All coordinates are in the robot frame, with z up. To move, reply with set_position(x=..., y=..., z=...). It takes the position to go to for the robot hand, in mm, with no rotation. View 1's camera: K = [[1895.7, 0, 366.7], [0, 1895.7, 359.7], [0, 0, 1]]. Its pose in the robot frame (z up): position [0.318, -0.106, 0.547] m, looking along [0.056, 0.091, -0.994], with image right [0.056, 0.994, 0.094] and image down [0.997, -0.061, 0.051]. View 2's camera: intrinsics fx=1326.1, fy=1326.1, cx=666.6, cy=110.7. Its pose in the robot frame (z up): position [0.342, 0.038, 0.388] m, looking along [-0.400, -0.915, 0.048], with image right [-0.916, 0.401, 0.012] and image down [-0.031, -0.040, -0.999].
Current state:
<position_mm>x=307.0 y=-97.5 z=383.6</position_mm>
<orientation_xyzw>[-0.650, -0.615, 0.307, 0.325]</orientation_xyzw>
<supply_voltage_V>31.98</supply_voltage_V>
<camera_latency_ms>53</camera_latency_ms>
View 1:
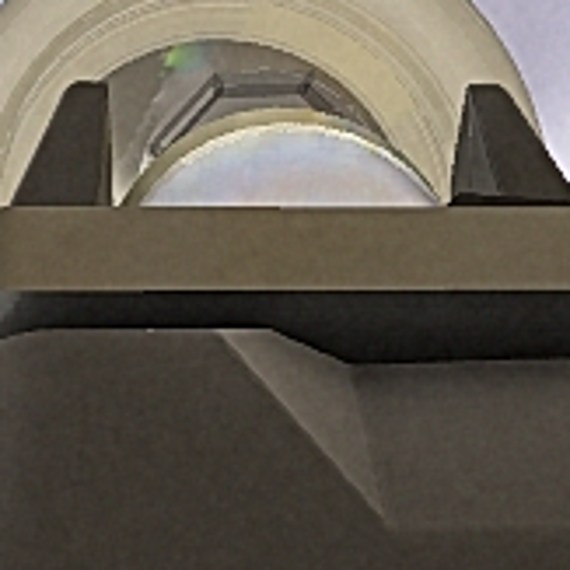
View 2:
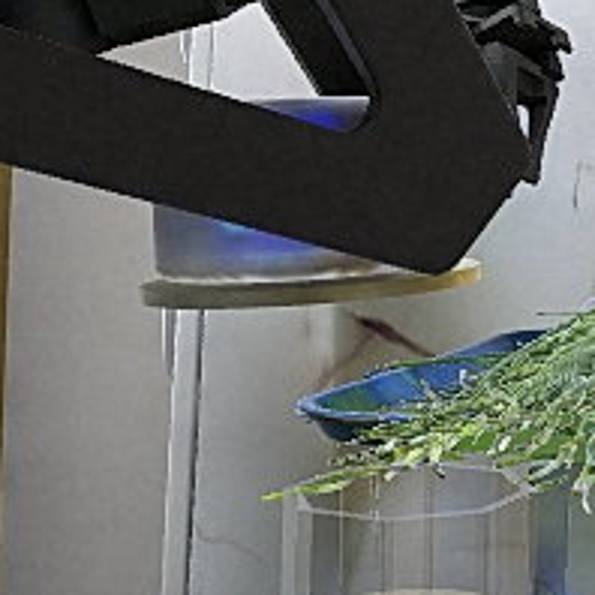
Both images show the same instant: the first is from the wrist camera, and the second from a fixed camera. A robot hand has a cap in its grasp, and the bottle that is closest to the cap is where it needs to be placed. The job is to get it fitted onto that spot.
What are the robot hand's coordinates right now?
x=307.0 y=-97.5 z=383.6
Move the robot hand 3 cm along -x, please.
set_position(x=277.0, y=-97.5, z=383.6)
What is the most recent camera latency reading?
53 ms
